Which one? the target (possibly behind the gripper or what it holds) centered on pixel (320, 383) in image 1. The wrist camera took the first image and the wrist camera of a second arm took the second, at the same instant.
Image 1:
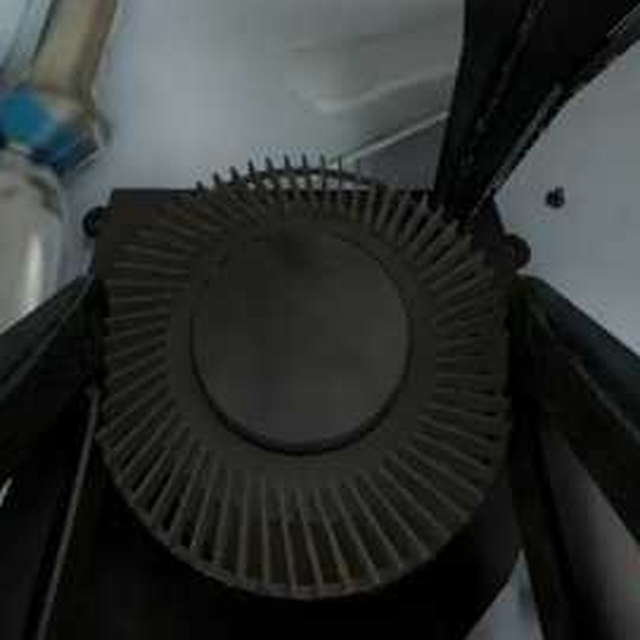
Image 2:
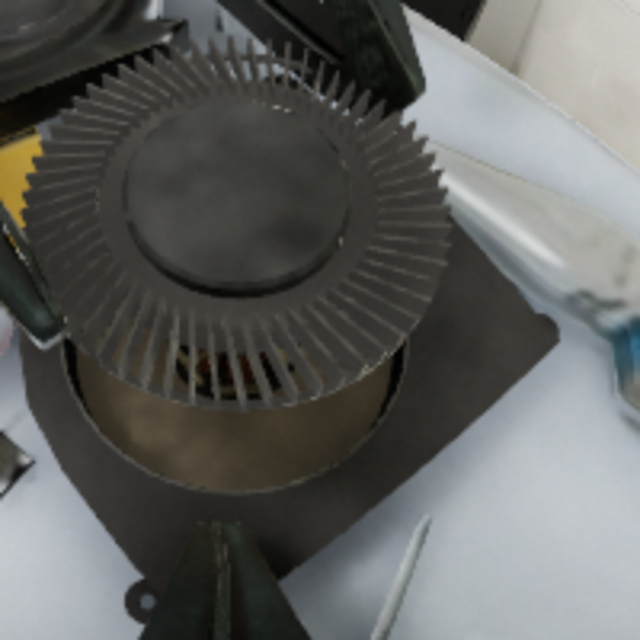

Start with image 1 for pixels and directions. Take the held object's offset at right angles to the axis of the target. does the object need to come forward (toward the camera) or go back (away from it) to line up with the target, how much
back, 2.8 mm
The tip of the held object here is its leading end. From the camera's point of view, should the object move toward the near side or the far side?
Toward the far side.
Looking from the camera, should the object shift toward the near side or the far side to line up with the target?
Far side
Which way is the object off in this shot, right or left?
It's off to the left.
